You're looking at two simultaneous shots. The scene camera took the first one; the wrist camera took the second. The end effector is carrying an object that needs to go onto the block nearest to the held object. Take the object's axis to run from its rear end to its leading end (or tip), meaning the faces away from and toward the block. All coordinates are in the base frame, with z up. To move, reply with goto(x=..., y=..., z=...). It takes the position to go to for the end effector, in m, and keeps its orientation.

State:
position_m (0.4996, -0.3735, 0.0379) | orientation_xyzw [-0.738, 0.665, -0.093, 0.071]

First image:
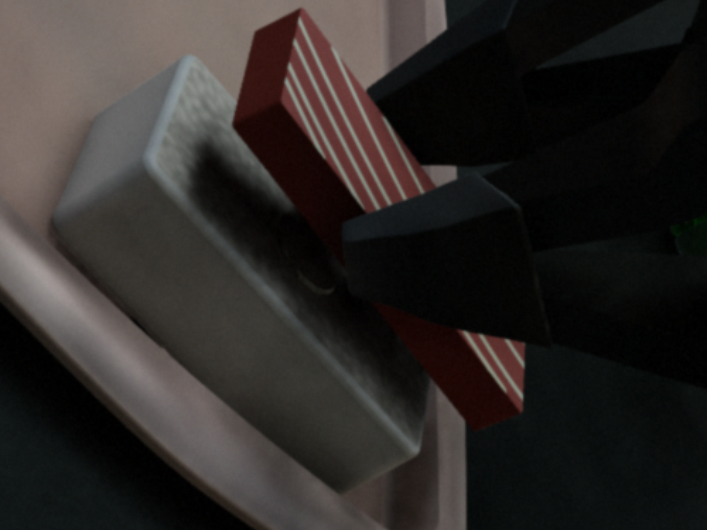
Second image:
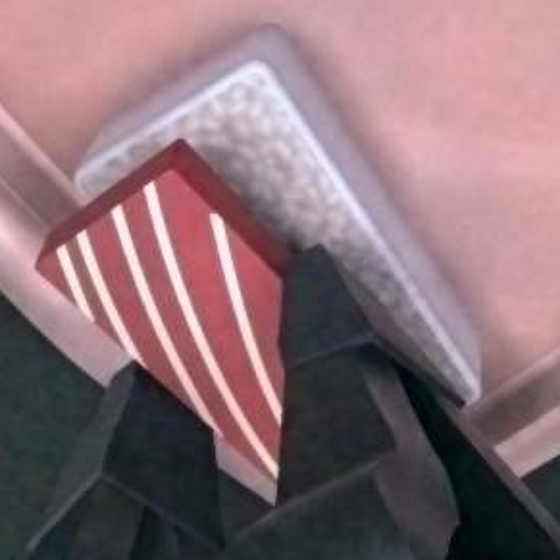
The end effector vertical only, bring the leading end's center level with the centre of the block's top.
goto(x=0.4996, y=-0.3735, z=0.0269)
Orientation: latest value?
[-0.738, 0.665, -0.093, 0.071]
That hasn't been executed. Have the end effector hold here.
goto(x=0.4996, y=-0.3735, z=0.0379)
